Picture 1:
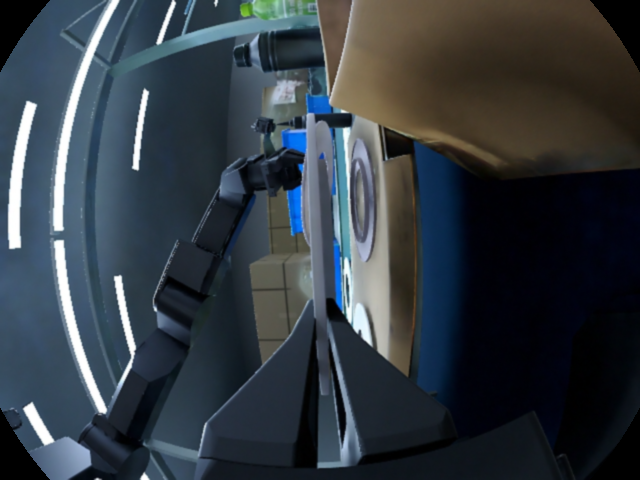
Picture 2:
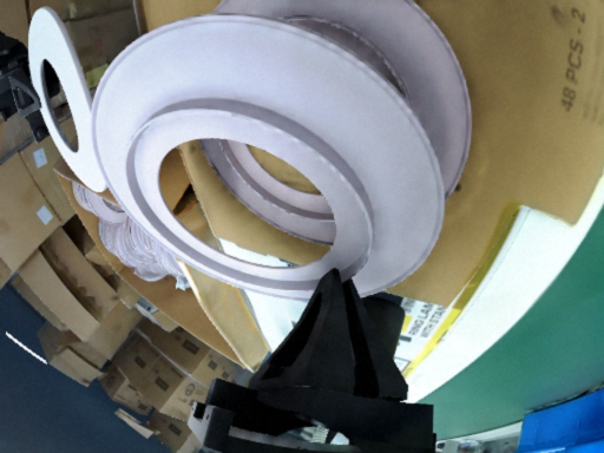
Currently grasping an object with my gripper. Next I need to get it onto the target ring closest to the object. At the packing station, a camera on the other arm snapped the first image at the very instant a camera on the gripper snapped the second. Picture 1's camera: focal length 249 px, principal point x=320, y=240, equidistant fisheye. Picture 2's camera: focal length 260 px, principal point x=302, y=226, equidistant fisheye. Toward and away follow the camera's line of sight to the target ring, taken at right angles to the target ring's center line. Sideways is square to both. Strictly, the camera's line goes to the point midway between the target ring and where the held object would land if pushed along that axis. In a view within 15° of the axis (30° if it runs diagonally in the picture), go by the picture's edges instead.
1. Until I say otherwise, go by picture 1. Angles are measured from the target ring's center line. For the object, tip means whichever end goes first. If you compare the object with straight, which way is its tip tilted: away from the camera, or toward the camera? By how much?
Toward the camera, 13 degrees
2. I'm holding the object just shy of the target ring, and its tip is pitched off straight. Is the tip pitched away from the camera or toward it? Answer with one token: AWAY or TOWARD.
TOWARD
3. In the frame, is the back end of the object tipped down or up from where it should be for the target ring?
up
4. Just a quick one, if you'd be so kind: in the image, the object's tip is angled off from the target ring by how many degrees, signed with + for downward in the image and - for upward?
+8°
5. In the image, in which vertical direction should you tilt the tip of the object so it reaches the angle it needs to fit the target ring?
Up
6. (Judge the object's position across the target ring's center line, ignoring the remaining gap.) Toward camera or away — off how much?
5.0 mm toward the camera.
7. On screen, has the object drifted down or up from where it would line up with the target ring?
Up
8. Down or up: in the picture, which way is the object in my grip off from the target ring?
up
